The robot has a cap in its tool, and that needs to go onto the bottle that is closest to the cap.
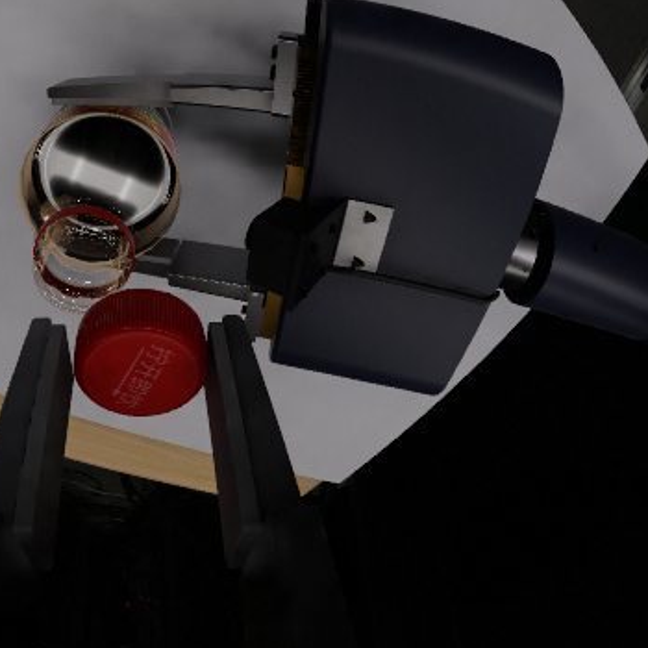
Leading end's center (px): (140, 339)
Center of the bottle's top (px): (78, 279)
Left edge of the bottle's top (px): (33, 274)
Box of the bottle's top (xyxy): [33, 239, 124, 314]
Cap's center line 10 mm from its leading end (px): (140, 369)
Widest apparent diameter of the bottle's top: 91 px
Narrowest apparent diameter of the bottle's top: 74 px
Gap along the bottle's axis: 23 mm
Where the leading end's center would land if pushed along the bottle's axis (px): (142, 282)
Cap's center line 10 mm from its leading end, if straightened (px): (140, 369)
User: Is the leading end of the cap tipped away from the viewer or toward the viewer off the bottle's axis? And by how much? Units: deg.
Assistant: 1 degree away
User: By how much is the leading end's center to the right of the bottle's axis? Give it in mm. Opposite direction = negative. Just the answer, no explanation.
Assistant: 17
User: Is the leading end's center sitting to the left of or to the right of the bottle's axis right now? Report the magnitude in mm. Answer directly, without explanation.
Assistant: 17 mm right
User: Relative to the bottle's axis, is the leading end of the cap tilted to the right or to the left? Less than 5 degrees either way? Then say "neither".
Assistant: neither
